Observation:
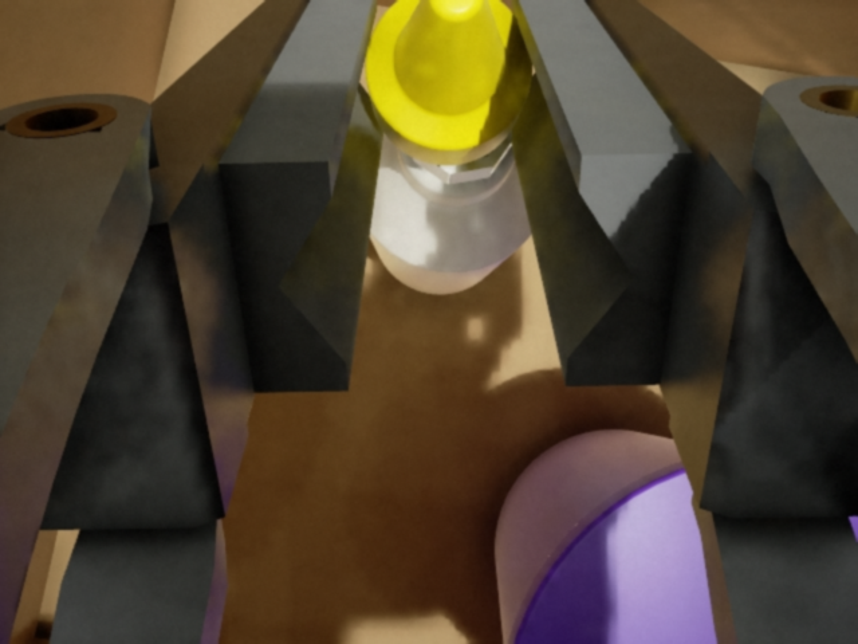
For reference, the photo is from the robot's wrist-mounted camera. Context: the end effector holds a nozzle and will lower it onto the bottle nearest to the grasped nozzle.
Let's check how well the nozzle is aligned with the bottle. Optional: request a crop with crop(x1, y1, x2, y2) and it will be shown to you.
crop(310, 0, 620, 310)
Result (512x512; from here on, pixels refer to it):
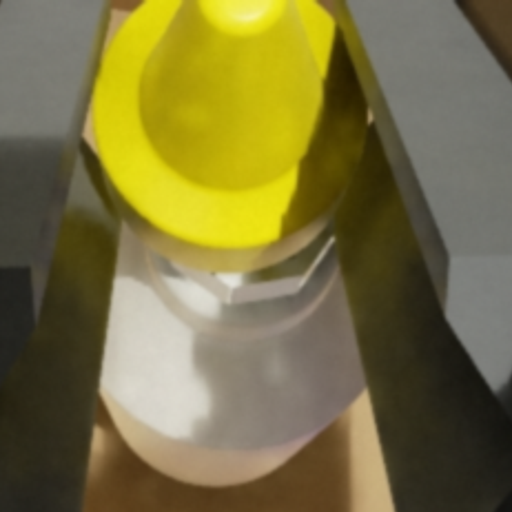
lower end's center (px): [226, 150]
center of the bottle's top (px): [252, 192]
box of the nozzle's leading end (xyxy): [100, 24, 351, 275]
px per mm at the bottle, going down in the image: 12.5
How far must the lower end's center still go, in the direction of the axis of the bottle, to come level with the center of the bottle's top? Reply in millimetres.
Unclear from nearly end-on: roughly 0 to 9 mm. A look from the side would help.
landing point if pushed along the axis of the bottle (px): [226, 151]
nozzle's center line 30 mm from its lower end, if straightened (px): [241, 9]
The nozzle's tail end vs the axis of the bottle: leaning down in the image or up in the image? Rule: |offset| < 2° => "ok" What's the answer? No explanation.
ok
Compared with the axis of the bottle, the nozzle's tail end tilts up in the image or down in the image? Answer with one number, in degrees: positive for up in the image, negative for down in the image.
0
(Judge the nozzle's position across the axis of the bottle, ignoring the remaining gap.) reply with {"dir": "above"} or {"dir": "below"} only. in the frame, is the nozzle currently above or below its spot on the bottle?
{"dir": "above"}
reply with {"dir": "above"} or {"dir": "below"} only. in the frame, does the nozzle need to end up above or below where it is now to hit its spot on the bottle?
{"dir": "below"}
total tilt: 0°
